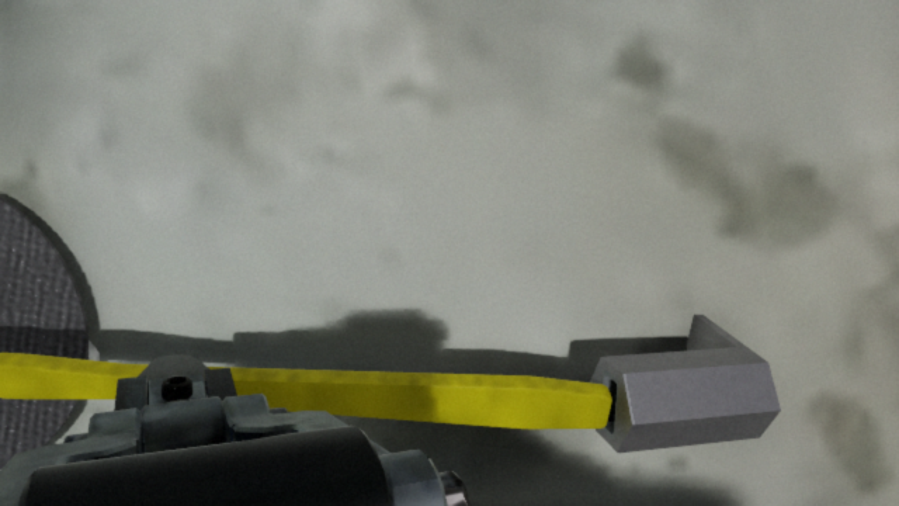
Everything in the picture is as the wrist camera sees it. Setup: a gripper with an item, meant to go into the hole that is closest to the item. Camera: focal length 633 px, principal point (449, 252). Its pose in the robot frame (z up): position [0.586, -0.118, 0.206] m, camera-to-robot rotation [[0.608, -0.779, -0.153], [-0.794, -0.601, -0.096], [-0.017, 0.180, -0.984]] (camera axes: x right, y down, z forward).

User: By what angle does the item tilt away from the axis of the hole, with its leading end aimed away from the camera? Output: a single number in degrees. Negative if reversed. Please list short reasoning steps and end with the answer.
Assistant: If it were straight, the item would be seen about 64° from end-on
It's seen about 72° from end-on
Its rear end leans 72 - 64 = 8° further from the camera, so its leading end points nearer to the camera
Answer: -8
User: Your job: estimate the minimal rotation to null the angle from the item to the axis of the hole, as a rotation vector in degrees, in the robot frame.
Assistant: [9, 5, 4]
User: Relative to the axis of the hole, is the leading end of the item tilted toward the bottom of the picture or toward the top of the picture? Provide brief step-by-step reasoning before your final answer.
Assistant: Leading end at (607, 406)
50 mm back along its center line: (411, 395)
If it were straight, that would be at (414, 424)
The difference has a component of 28.9 px toward the top of the picture
At about 4.24 px/mm, that's 28.9 / 4.24 = 6.8 mm
Its rear end leans asin(6.8 / 50) = 8° that way, so its leading end points toward the bottom of the picture
Answer: Down
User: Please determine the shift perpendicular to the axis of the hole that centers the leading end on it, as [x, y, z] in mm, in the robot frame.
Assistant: [-1.2, 0.2, -3.3]
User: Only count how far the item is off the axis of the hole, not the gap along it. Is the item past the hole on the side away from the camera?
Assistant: No
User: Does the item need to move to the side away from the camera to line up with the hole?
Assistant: Yes
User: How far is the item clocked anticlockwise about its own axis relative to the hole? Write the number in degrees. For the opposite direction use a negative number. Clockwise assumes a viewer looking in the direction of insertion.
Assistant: -13
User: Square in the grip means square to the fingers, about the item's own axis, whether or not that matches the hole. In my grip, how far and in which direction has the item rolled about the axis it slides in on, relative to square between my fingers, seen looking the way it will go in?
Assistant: 10° clockwise
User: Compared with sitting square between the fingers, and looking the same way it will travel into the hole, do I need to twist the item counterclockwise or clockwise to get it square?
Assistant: counterclockwise
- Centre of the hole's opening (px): (608, 403)
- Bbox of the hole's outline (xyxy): [600, 372, 617, 435]
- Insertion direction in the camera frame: [0.97, -0.03, 0.23]
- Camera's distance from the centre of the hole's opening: 17.5 cm
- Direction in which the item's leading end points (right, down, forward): [1.00, 0.07, 0.06]
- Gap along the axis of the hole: 2.1 mm
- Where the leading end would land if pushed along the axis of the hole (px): (615, 406)
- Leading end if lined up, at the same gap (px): (601, 404)
